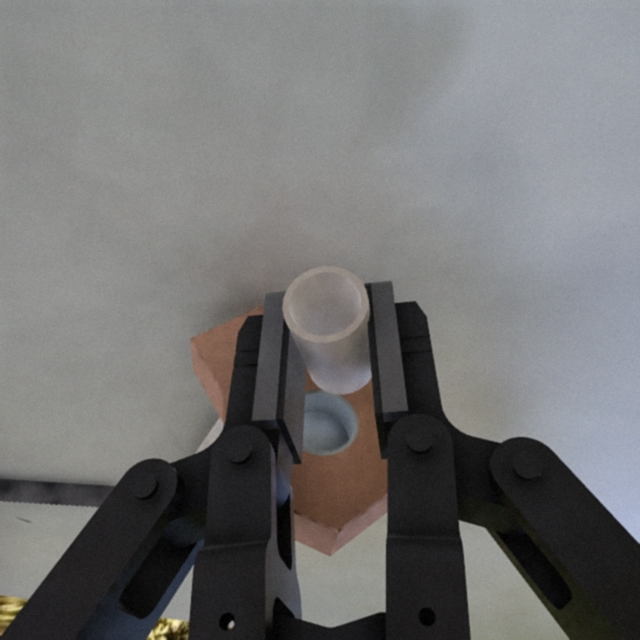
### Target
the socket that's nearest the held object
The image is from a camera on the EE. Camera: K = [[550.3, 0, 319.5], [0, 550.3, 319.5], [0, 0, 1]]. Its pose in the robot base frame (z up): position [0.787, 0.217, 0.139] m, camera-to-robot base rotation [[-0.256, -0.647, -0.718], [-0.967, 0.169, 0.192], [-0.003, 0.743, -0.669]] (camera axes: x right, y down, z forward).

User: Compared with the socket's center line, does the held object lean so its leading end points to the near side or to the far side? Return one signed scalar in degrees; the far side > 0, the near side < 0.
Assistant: 18
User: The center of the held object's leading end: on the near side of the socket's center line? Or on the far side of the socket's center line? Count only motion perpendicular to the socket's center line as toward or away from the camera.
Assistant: far side
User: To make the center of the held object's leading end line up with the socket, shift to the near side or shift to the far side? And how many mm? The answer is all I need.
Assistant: 4.0 mm to the near side
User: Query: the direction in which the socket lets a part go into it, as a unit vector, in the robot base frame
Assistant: [-0.93, 0.36, 0.00]
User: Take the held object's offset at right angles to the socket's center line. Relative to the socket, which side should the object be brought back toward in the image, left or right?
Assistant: Left
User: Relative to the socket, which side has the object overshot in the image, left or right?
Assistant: Right
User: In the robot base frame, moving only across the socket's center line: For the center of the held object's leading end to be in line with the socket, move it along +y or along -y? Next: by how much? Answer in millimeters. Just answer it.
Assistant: 2.6 mm +y
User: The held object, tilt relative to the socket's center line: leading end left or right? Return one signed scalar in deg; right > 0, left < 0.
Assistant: 11
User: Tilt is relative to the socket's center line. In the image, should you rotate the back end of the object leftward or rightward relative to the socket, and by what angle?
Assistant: Rightward, 11°
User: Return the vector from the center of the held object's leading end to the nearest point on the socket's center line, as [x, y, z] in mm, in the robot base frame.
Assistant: [1.0, 2.6, 3.5]
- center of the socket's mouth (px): [321, 421]
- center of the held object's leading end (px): [341, 361]
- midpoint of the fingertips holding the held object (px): [334, 330]
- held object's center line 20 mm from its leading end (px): [332, 330]
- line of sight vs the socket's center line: 32°
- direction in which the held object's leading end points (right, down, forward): [0.14, 0.45, 0.88]
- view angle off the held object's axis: 23°
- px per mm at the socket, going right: 3.3
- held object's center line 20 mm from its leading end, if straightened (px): [352, 312]
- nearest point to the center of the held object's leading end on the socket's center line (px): [331, 370]
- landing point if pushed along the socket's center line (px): [330, 411]
